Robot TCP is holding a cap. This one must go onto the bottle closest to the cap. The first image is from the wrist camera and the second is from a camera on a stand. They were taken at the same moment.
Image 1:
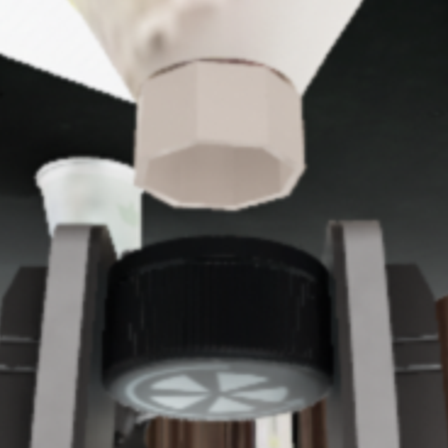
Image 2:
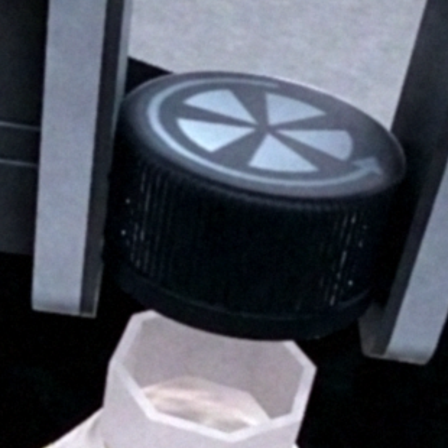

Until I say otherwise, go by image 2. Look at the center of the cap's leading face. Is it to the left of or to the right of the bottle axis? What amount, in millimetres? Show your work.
Leading end at (238, 260), bottle at (214, 365)
Gap along the axis ≈ 16.4 mm
Pushed straight on, it lands at (214, 366)
Its miss has a component of 0.0 px to the left
Scale that way ≈ 8.14 px/mm
Offset = 0.0 / 8.14 = 0.0 mm
So: 0.0 mm
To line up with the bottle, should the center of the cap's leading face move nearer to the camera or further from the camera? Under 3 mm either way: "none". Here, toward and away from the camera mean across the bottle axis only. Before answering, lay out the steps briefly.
Image 2: leading end at (238, 260), bottle at (214, 365)
Image 1: leading end at (218, 284), bottle at (217, 177)
Let g be the gap along the axis, d the offset away from image 2's camera, and s the offset to the right in image 2
s ≈ 0.0 mm
In image 2 it looks 12.2 mm out along the axis: 0.75 g + 0.66 d = 12.2
In image 1 it looks 15.1 mm out along the axis: 0.91 g - 0.41 d + 0.03 s = 15.1
Solving: g = 16.5 mm, d = -0.2 mm
So: none
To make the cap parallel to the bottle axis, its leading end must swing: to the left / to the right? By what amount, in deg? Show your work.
Leading end at (238, 260)
10 mm back along its center line: (254, 181)
If it were straight, that would be at (255, 186)
The difference has a component of 1.6 px to the left
At about 9.31 px/mm, that's 1.6 / 9.31 = 0.2 mm
Its rear end leans asin(0.2 / 10) = 1° that way, so its leading end points to the right
So: left, 1°
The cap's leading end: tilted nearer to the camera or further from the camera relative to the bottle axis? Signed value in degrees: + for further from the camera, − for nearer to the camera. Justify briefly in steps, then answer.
Leading end at (238, 260)
10 mm back along its center line: (254, 181)
If it were straight, that would be at (255, 186)
The difference has a component of 5.4 px further from the camera
At about 5.12 px/mm, that's 5.4 / 5.12 = 1.1 mm
Its rear end leans asin(1.1 / 10) = 6° that way, so its leading end points nearer to the camera
So: -6
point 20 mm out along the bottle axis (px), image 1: (218, 308)
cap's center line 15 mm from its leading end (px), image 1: (218, 386)
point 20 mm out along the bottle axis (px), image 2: (244, 234)
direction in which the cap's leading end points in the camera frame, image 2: [-0.17, 0.77, 0.62]
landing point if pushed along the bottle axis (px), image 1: (217, 178)
